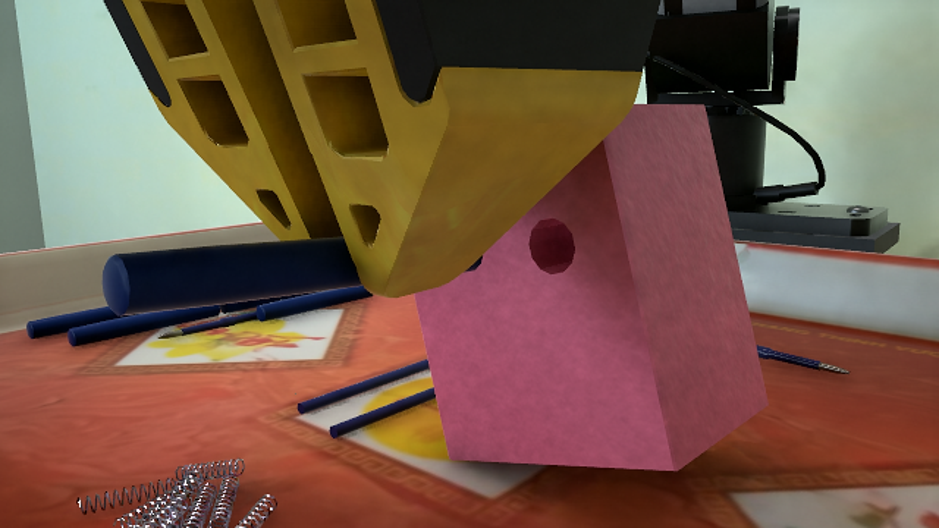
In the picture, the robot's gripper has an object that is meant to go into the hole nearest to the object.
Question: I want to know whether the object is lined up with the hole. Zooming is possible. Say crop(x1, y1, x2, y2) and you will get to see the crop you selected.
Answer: crop(400, 120, 620, 340)
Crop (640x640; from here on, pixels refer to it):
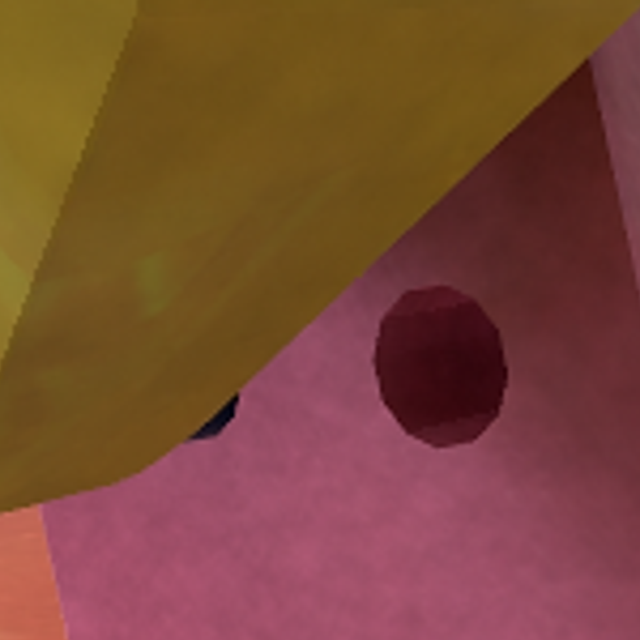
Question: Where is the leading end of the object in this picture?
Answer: [200, 377]
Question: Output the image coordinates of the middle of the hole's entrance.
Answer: [438, 366]
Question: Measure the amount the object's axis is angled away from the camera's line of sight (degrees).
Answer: 43°
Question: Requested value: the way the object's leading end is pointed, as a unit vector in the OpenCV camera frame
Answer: [0.68, -0.08, 0.73]
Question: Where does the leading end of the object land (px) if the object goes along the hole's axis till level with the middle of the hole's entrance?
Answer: [463, 325]
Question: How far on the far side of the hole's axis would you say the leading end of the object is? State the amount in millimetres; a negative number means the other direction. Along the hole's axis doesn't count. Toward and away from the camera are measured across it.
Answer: -2.6
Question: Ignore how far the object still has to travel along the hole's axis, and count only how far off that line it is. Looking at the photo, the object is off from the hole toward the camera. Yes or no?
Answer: Yes
